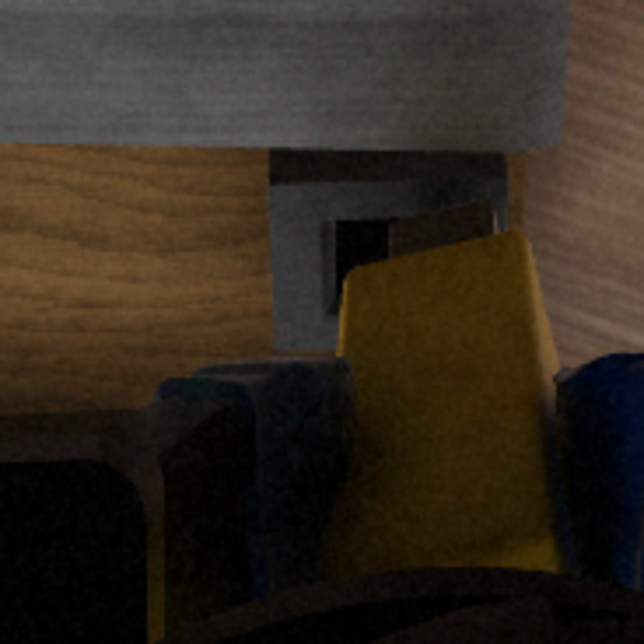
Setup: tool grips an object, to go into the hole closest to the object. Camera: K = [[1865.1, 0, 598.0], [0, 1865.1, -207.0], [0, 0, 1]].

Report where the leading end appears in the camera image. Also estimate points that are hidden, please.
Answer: (451, 245)

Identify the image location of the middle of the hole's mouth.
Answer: (388, 267)

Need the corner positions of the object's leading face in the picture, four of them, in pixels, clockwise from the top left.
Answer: (395, 214), (486, 193), (506, 275), (417, 296)

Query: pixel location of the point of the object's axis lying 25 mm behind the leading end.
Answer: (455, 357)

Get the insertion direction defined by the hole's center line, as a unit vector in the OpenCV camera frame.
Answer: [-0.11, -0.52, 0.84]

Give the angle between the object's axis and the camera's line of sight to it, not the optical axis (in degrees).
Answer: 27

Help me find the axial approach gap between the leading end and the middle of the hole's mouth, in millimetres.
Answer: 4.3

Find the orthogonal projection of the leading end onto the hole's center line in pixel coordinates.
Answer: (389, 293)

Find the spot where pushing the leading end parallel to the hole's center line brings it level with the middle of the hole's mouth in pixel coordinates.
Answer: (450, 218)

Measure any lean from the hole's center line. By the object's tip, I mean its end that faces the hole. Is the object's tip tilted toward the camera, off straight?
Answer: No.

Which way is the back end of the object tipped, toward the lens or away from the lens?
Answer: Toward the lens

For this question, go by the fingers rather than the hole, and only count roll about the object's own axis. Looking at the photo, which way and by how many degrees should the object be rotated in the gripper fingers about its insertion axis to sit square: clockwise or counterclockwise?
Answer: clockwise, 12°

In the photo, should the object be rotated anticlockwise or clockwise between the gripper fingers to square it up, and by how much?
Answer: It should be rotated 12° clockwise between the fingers.

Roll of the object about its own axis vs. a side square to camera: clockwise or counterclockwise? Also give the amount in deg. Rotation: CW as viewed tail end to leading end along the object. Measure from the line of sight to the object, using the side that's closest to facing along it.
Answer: 11 degrees counterclockwise

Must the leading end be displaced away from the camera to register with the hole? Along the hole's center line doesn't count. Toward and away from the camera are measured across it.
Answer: yes

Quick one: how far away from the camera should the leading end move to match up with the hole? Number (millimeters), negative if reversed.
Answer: 7.4

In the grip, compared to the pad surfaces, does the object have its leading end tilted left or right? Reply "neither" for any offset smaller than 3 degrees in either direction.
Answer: neither

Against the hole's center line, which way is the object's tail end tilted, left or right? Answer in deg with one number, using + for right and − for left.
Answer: -1

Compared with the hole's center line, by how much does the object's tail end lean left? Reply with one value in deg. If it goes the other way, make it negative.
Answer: 1

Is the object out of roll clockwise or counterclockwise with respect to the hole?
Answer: counterclockwise

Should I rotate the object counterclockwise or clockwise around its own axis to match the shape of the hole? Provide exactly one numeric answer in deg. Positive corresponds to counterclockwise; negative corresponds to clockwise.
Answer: -14
